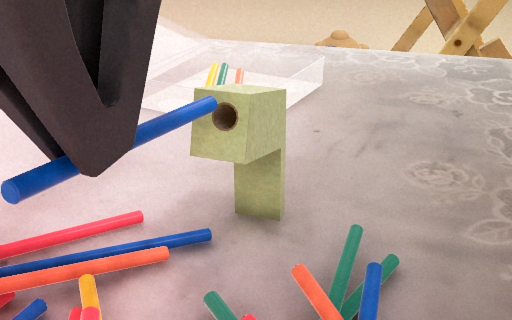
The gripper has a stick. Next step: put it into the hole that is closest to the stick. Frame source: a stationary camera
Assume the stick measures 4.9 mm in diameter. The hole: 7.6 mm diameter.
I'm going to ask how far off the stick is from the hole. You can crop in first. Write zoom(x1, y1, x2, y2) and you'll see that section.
zoom(130, 50, 250, 170)
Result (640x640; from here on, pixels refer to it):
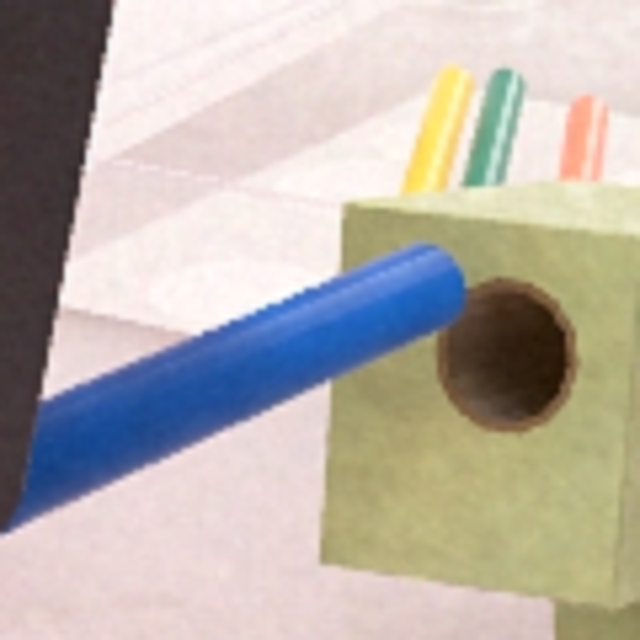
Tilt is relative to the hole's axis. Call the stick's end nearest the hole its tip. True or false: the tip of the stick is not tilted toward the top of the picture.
False
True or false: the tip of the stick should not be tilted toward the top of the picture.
True
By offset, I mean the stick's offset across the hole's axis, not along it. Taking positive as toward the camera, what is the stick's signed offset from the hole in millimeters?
-0.9 mm
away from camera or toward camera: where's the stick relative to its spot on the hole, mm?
away from camera, 0.9 mm
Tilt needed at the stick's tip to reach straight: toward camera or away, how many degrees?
Away, 9°
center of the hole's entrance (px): [506, 356]
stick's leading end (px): [431, 284]
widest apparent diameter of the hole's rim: 135 px
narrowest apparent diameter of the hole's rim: 121 px
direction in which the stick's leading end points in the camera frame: [0.43, -0.30, 0.85]
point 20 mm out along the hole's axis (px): [359, 389]
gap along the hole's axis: 0.64 cm
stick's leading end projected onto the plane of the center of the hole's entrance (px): [475, 277]
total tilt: 12°
